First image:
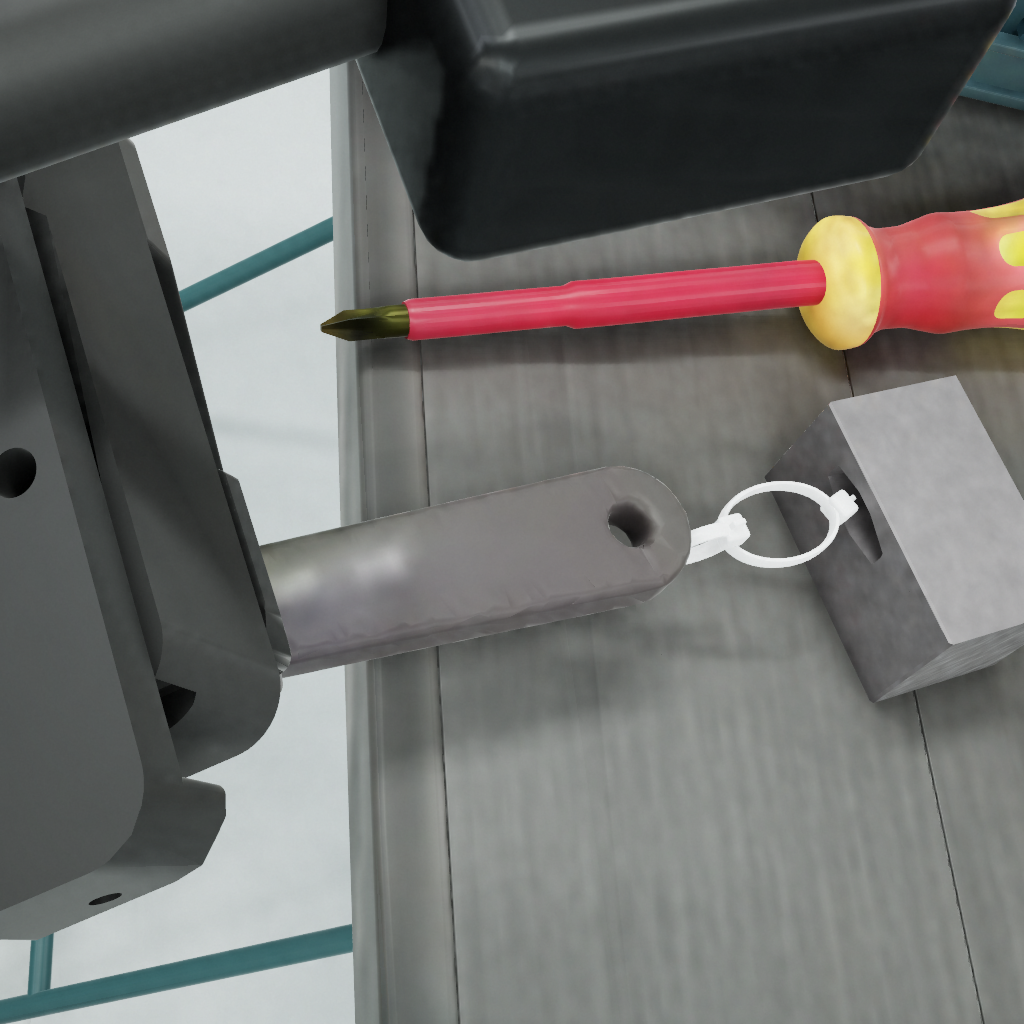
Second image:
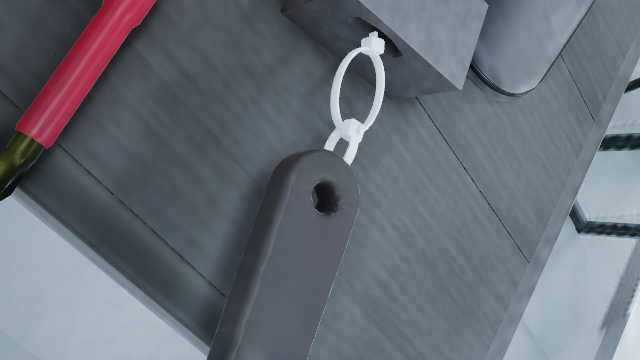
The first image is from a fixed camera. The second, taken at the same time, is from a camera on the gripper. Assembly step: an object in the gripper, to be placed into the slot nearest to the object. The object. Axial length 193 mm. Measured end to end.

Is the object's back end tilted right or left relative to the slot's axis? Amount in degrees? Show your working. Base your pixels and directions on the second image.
Leading end at (376, 34)
50 mm back along its center line: (316, 215)
If it were straight, that would be at (310, 214)
The difference has a component of 6.1 px right
At about 4.3 px/mm, that's 6.1 / 4.3 = 1.4 mm
Its back end leans asin(1.4 / 50) = 2° that way, so its leading end points left
=> right, 2 degrees
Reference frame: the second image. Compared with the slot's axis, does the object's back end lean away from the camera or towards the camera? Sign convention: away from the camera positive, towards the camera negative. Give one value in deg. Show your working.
If it were straight, the object would be seen about 60° from end-on
It's seen about 58° from end-on
Its back end leans 60 - 58 = 2° towards the camera, so its leading end points away from the camera
=> -2
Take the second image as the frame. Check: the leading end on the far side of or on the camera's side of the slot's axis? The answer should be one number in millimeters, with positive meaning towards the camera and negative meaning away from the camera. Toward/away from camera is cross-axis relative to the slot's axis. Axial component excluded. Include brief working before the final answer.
The second image: leading end at (376, 34), slot at (376, 38)
The first image: leading end at (855, 505), slot at (854, 514)
Let g be the gap along the axis, d the offset away from the second image's camera, and s the offset to the right in the second image
s ≈ -0.1 mm
In the second image it looks -0.8 mm out along the axis: 0.87 g + 0.49 d = -0.8
In the first image it looks -1.6 mm across the axis (down is positive): 0.82 d + 0.58 s = -1.6
Solving: g = 0.1 mm, d = -1.9 mm
=> +1.9
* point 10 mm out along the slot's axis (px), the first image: (808, 526)
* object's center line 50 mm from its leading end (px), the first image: (610, 563)
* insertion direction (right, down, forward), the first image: [0.89, -0.20, 0.41]
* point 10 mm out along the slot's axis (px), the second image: (363, 71)
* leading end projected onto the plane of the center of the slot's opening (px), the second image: (376, 34)
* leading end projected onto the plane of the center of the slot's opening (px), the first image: (855, 504)
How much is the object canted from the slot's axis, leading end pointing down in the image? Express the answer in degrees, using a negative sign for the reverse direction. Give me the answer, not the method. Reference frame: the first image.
0
